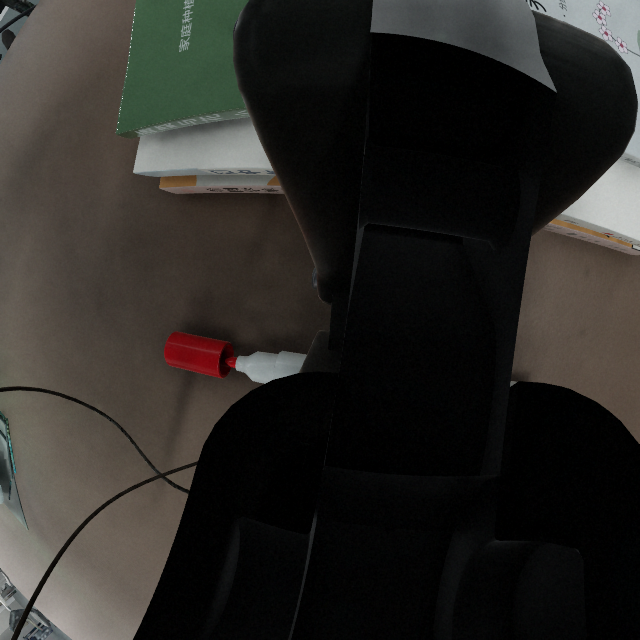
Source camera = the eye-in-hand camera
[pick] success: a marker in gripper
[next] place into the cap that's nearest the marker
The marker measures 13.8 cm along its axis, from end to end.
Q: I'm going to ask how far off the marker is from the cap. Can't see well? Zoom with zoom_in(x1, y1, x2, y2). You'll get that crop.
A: zoom_in(180, 290, 280, 390)
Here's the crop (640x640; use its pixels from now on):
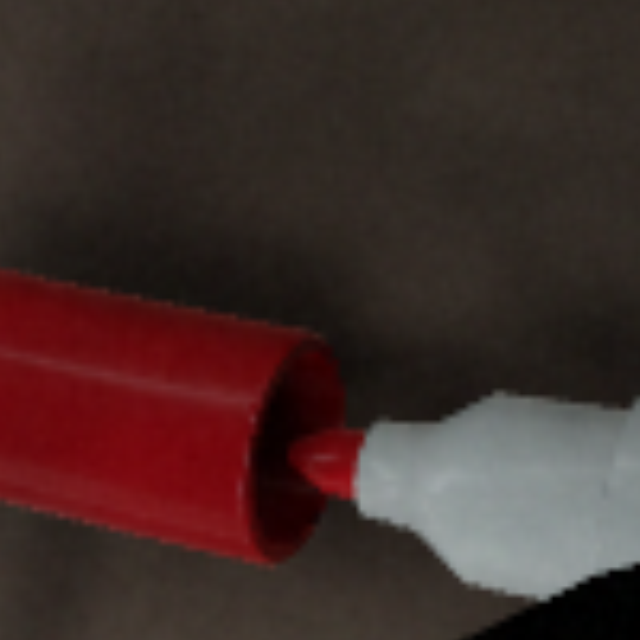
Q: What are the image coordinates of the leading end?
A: (293, 452)
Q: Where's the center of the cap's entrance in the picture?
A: (297, 450)
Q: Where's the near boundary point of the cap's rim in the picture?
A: (257, 441)
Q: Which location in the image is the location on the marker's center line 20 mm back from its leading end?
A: (570, 503)
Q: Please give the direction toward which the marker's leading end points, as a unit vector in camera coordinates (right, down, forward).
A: [-0.98, -0.13, 0.14]
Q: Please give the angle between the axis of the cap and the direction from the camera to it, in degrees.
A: 67°
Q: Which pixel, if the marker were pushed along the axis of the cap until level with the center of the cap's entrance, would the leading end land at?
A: (276, 449)
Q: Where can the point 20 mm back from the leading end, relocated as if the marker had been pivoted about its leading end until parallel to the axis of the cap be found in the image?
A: (569, 509)
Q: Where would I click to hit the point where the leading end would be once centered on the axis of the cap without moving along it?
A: (314, 453)
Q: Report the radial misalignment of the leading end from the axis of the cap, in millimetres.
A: 4 mm
